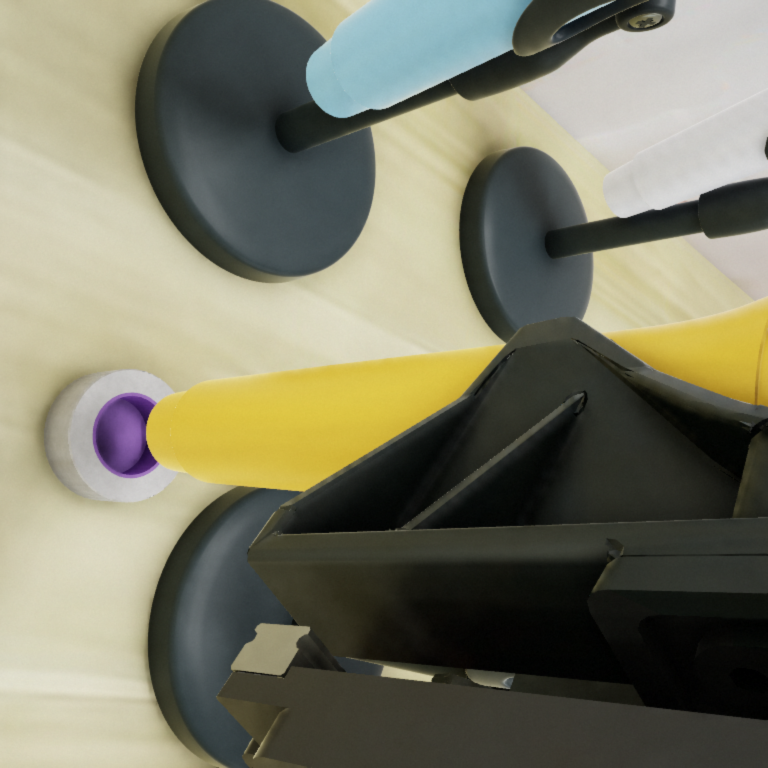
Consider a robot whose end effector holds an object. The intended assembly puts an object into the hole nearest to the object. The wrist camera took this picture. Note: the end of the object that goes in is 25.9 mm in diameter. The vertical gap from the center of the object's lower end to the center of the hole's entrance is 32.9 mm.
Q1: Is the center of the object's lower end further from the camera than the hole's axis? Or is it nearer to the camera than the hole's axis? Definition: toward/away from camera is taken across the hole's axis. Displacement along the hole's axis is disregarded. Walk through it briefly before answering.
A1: Leading end at [180, 431], hole at [132, 435]
Gap along the axis ≈ 32.9 mm
Pushed straight in, it lands at [125, 433]
Its miss has a component of 7.3 px nearer to the camera
Scale that way ≈ 2.69 px/mm
Offset = 7.3 / 2.69 = 2.7 mm
Final answer: Nearer

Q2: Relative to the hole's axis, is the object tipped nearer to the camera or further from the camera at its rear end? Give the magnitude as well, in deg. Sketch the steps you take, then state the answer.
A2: If it were straight, the object would be seen about 33° from end-on
It's seen about 32° from end-on
Its rear end leans 33 - 32 = 1° nearer to the camera, so its leading end points further from the camera
Final answer: 1 deg nearer

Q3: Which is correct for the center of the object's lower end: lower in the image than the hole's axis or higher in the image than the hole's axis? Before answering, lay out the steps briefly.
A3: Leading end at [180, 431], hole at [132, 435]
Gap along the axis ≈ 32.9 mm
Pushed straight in, it lands at [125, 433]
Its miss has a component of 1.9 px toward the top of the picture
Scale that way ≈ 2.98 px/mm
Offset = 1.9 / 2.98 = 0.6 mm
Final answer: Higher
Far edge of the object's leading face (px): [213, 431]
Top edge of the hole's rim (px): [131, 395]
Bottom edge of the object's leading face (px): [180, 471]
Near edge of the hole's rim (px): [95, 436]
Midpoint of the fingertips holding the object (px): [623, 393]
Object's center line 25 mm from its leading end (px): [227, 431]
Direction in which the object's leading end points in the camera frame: [-0.71, 0.05, 0.70]
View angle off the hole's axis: 30 deg
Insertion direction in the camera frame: [-0.72, 0.06, 0.69]
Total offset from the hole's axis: 2.8 mm
